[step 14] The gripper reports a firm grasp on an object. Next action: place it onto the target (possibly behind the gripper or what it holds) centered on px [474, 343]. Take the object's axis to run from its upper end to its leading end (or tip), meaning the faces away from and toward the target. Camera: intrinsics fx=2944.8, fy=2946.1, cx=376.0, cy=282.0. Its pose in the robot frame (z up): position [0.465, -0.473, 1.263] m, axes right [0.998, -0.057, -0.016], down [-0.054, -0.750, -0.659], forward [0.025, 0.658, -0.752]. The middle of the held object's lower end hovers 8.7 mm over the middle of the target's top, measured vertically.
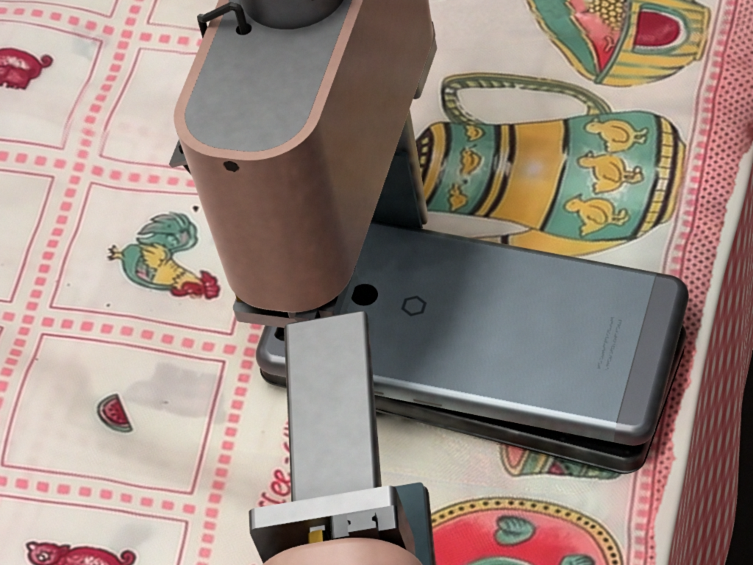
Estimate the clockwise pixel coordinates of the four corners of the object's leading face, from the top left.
(307, 212), (692, 284), (650, 450), (250, 370)

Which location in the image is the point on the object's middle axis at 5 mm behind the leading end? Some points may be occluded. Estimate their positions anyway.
(472, 319)

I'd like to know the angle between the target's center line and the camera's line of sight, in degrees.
40°

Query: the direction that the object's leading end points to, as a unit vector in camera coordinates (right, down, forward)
[0.05, 0.60, 0.80]

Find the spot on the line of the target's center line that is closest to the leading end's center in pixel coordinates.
(474, 328)

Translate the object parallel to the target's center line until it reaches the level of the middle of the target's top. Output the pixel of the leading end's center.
(472, 342)

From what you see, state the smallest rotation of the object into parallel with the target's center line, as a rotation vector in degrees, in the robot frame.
[-4, 2, 0]

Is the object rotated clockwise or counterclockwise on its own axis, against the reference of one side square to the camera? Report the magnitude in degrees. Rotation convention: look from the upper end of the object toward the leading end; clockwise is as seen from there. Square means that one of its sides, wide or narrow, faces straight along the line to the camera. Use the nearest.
clockwise, 16°

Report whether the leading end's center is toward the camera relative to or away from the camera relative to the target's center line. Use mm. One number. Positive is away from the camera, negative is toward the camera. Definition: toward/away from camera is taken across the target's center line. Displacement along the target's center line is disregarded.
0.7

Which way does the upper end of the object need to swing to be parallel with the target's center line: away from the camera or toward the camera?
away

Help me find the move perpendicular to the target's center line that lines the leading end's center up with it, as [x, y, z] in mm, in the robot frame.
[0.5, -0.7, 0.0]

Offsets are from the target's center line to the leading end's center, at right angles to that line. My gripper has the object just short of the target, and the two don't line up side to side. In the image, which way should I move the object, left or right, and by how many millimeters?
Right, 0.6 mm

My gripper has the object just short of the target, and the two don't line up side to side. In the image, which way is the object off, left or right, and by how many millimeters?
Left, 0.6 mm

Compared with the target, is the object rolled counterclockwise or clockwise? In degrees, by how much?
counterclockwise, 3°

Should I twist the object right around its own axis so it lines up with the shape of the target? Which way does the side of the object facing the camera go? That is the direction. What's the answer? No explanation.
no

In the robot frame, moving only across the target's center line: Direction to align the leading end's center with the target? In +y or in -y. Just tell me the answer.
-y

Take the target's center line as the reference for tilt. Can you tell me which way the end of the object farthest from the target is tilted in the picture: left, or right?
Left
